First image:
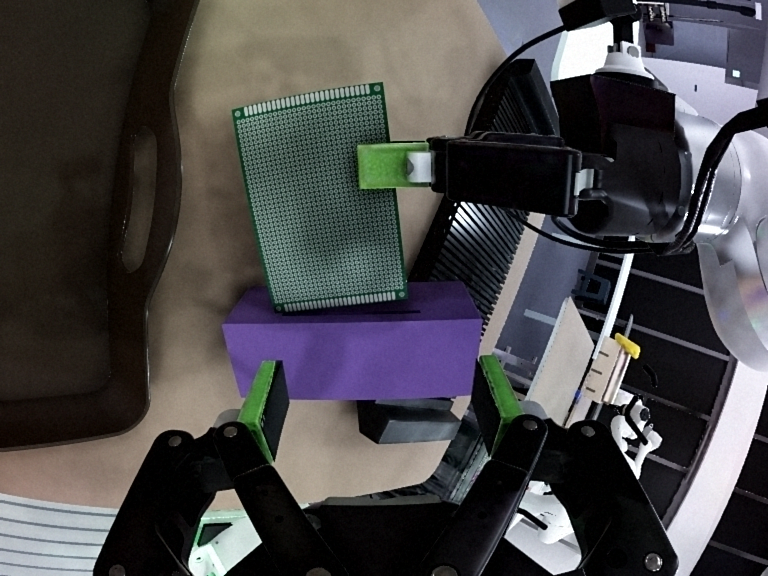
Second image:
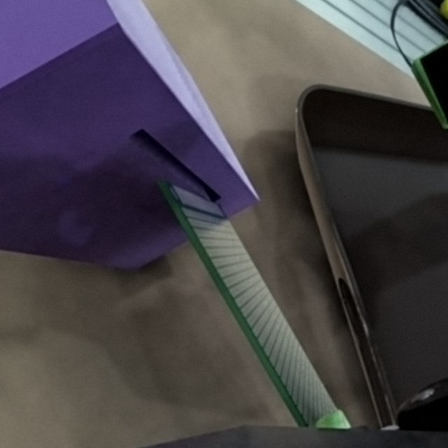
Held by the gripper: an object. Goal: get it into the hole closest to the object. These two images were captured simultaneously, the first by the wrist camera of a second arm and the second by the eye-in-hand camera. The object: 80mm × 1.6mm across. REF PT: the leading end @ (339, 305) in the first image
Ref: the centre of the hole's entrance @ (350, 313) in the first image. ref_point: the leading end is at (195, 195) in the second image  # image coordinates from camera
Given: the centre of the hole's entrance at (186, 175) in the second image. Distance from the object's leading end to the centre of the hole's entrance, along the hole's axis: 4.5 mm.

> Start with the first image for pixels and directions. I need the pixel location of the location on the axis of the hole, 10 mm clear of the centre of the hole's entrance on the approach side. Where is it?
(349, 298)
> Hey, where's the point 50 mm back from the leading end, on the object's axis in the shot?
(324, 223)
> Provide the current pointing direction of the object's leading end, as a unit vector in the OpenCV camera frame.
[0.12, 0.91, 0.40]
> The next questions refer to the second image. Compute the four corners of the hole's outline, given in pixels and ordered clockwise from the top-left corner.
(126, 137), (142, 128), (221, 197), (212, 203)
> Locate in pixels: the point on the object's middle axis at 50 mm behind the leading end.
(284, 350)
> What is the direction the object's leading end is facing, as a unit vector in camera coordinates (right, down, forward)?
[-0.49, -0.87, -0.11]
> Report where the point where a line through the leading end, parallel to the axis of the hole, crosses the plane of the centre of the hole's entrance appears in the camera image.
(187, 181)
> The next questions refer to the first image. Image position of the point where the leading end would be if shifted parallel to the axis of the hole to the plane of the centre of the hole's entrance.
(340, 312)
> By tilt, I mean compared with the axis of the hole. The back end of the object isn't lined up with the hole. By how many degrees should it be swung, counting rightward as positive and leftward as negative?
+6°
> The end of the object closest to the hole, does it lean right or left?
It leans right.
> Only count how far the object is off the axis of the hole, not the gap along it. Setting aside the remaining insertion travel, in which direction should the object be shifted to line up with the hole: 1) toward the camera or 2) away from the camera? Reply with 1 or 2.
1
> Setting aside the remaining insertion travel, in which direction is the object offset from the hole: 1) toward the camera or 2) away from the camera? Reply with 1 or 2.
2
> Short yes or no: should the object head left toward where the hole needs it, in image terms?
No
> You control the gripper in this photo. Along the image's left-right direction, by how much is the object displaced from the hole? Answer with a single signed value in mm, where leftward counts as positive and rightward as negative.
+6 mm
